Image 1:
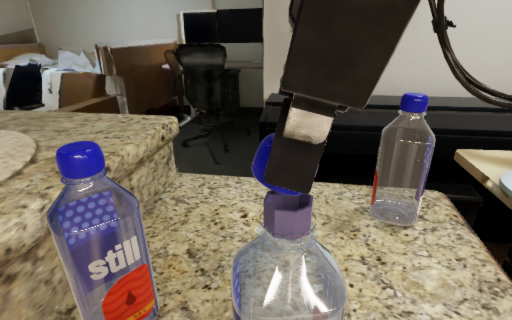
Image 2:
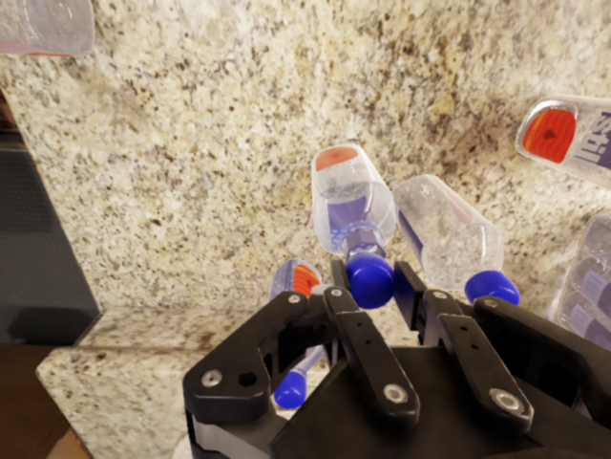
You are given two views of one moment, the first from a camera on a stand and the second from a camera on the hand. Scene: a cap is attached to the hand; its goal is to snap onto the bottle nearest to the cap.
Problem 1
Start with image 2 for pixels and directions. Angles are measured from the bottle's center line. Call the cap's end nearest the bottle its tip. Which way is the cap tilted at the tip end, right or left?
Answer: Left

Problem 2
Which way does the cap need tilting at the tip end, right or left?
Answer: Right

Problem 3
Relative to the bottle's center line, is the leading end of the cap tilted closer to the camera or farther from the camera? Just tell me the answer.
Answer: farther

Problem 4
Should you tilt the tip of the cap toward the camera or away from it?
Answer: toward

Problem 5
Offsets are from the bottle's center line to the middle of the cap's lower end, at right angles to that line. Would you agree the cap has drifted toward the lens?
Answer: No

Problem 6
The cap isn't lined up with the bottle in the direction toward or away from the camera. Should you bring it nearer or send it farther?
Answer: Nearer

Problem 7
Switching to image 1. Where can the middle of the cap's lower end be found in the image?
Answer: [278, 178]

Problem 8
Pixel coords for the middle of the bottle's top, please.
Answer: [288, 198]

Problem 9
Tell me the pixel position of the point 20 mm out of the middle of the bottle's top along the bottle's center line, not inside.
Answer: [289, 163]

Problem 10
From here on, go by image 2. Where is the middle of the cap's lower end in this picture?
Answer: [364, 275]

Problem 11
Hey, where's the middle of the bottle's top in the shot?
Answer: [365, 258]

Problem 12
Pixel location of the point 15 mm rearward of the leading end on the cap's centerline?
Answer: [369, 283]

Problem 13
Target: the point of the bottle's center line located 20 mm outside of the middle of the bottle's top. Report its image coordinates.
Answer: [371, 278]

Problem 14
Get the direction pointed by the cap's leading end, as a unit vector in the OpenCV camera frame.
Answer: [0.03, -0.17, 0.99]

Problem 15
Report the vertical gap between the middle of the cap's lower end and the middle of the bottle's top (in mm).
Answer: 10

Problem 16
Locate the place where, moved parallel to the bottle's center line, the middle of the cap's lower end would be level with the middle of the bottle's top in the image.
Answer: [361, 265]

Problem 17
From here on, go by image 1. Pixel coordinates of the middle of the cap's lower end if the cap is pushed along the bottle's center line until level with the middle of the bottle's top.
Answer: [278, 195]
